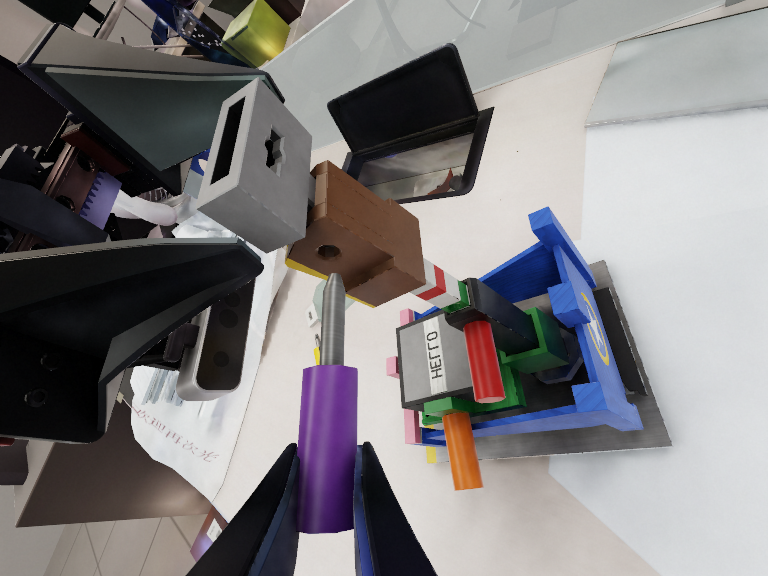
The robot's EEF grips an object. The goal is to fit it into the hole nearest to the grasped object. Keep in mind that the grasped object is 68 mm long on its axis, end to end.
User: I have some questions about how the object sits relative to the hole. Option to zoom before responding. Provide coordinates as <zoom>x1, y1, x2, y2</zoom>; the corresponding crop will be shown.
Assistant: <zoom>220, 180, 410, 370</zoom>
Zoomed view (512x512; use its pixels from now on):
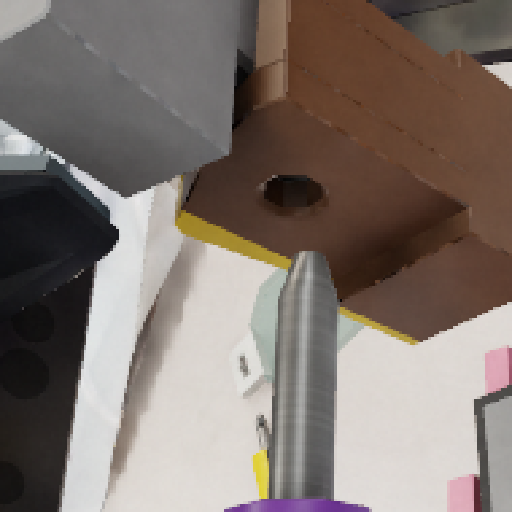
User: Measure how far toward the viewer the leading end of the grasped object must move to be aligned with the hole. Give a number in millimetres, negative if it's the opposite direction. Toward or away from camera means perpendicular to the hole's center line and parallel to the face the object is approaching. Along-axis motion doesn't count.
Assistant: -4.1
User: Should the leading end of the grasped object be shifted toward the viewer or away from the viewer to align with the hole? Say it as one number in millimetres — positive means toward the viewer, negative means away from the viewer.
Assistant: -4.1
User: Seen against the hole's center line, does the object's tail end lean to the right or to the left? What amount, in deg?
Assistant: 1 degree left
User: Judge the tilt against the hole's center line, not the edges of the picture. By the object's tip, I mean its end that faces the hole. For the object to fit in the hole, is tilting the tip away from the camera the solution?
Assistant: Yes
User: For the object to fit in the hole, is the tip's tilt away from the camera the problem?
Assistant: No
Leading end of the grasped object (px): (309, 255)
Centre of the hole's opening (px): (292, 196)
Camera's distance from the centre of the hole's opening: 12.7 cm
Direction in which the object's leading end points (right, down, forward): [-0.02, -0.92, 0.40]
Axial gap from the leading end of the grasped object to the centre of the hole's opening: 11.2 mm
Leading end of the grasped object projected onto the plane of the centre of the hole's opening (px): (311, 177)
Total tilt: 6 degrees
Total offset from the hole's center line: 4.7 mm
